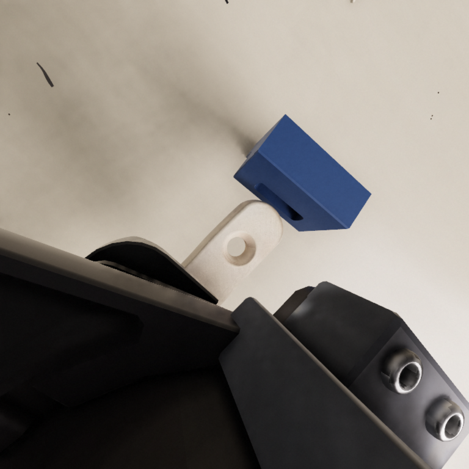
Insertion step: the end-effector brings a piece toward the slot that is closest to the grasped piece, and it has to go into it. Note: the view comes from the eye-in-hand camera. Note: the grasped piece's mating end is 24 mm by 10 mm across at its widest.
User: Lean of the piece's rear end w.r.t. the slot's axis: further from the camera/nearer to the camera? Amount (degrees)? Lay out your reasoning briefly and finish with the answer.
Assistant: If it were straight, the piece would be seen about 71° from end-on
It's seen about 73° from end-on
Its rear end leans 73 - 71 = 2° further from the camera, so its leading end points nearer to the camera
=> Further, 2 degrees

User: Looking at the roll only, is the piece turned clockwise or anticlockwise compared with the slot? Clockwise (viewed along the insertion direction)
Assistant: Clockwise

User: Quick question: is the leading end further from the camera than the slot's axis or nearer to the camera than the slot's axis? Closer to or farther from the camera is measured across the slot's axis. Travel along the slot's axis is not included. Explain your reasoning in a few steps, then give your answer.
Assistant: Leading end at [273, 209], slot at [278, 202]
Gap along the axis ≈ 3.1 mm
Pushed straight in, it lands at [277, 204]
Its miss has a component of 1.7 px further from the camera
Scale that way ≈ 0.8 px/mm
Offset = 1.7 / 0.8 = 2.1 mm
=> Further
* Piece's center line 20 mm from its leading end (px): [241, 241]
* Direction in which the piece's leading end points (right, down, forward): [0.70, -0.70, 0.11]
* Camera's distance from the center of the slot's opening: 11.1 cm
